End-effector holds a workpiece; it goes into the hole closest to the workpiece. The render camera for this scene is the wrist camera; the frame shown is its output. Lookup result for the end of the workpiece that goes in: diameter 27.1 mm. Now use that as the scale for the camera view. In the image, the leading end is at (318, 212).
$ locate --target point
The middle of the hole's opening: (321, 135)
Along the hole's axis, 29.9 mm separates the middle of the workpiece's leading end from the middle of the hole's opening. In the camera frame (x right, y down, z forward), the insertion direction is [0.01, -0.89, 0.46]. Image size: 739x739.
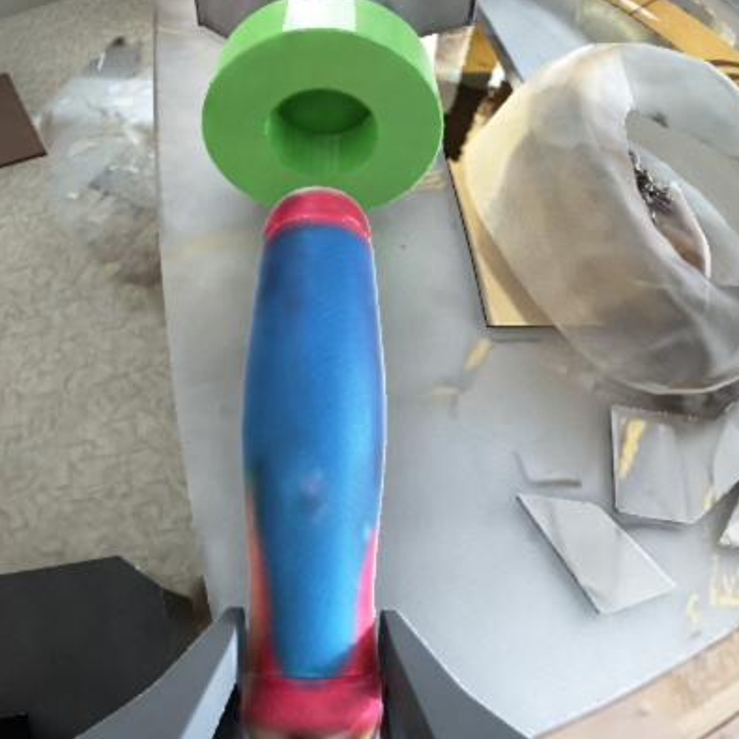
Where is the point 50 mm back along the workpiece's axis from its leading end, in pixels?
(313, 399)
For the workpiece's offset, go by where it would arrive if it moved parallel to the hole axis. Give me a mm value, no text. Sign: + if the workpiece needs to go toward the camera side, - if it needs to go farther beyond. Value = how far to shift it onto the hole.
1.7
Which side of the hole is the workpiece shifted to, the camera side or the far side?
The far side, 1.7 mm.
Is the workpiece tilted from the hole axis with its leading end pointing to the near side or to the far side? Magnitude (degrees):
near side, 4°
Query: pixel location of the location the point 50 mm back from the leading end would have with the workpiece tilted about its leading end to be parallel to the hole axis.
(309, 393)
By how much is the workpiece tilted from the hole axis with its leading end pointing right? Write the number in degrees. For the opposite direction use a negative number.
-1
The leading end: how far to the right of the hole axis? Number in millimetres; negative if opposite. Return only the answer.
0.2
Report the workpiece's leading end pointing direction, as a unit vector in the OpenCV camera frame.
[0.00, -0.92, 0.40]
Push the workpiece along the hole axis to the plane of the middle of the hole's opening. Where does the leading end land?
(322, 139)
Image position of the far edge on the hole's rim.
(319, 176)
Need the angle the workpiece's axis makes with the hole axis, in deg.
4°
